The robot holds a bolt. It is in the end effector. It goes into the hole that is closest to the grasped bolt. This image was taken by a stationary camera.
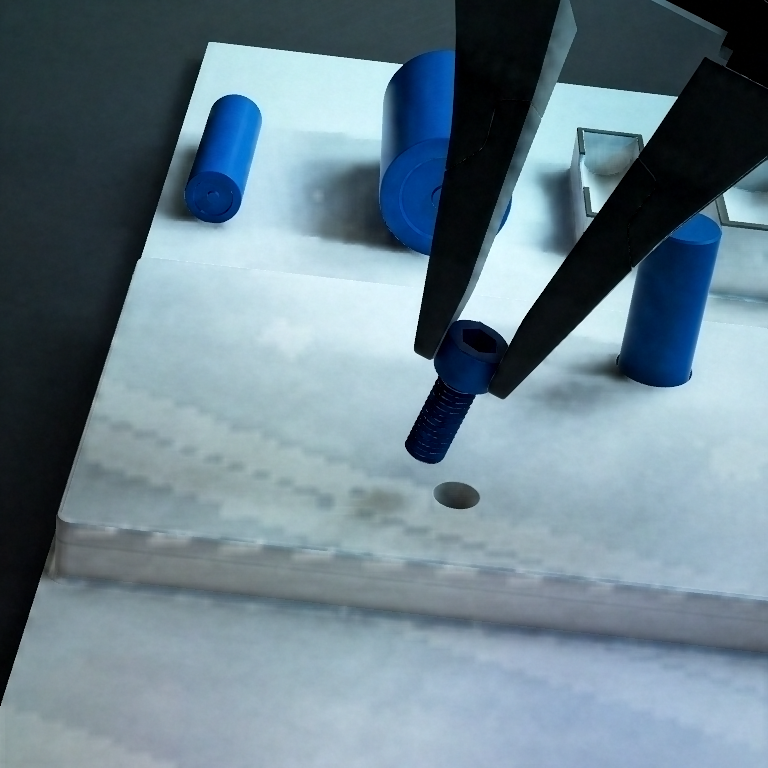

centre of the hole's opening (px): (456, 494)
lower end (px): (423, 451)
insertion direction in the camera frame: [-0.11, 0.84, 0.52]
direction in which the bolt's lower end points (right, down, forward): [-0.36, 0.74, 0.57]
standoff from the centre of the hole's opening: 7.8 mm
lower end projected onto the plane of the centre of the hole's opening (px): (419, 484)
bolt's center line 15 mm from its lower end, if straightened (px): (433, 386)
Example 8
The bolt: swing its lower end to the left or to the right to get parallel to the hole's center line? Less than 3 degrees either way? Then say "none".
right
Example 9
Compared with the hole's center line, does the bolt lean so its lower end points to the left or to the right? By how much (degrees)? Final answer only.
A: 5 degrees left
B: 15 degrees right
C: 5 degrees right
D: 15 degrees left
D
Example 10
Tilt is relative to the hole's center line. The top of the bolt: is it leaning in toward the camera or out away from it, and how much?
In toward the camera, 4 degrees
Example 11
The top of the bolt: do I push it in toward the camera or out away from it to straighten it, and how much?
Out away from the camera, 4 degrees
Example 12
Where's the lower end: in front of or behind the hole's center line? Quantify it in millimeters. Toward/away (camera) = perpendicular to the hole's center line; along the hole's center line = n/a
1.7 mm behind
